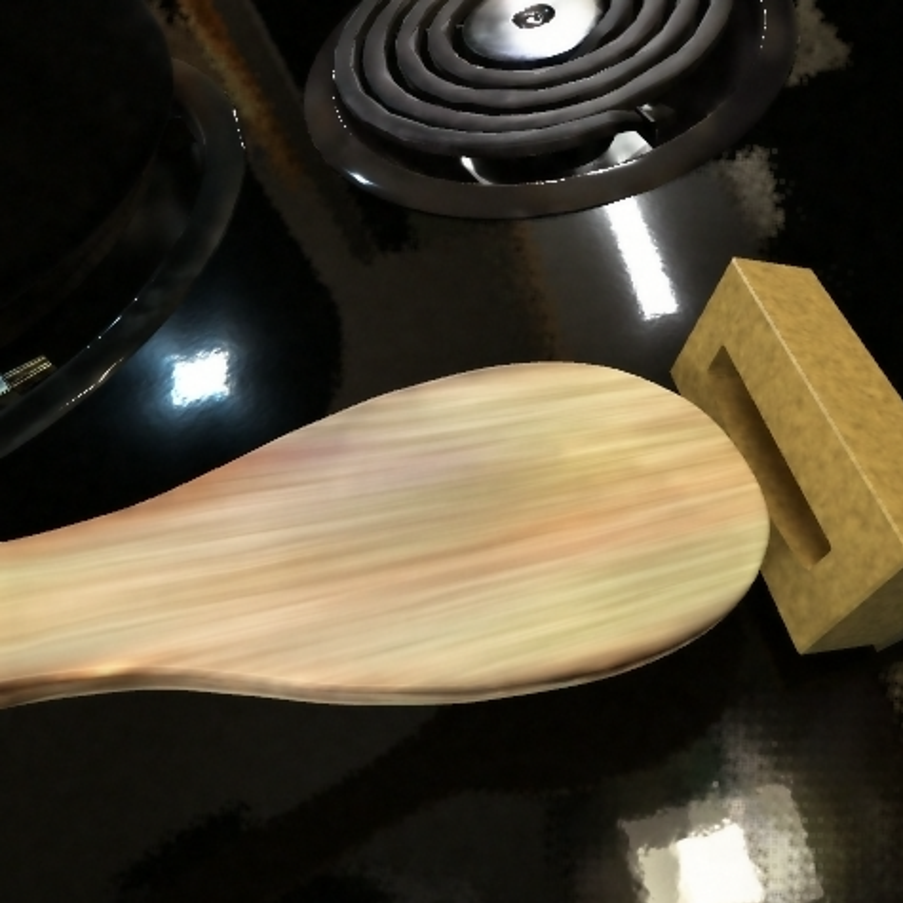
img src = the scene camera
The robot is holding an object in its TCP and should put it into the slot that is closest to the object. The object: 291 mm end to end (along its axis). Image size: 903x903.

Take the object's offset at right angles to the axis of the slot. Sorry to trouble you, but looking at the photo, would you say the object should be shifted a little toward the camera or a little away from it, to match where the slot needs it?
away
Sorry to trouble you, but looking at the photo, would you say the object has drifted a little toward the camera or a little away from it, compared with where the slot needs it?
toward
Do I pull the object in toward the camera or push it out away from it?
Push it out away from the camera, 4.9 mm.
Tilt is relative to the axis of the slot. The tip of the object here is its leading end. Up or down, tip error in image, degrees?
Up 9°
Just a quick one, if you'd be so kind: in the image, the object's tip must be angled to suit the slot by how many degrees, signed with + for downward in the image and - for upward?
+9°
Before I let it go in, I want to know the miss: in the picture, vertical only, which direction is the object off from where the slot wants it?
Down
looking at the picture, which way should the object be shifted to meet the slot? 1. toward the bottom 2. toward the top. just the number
2
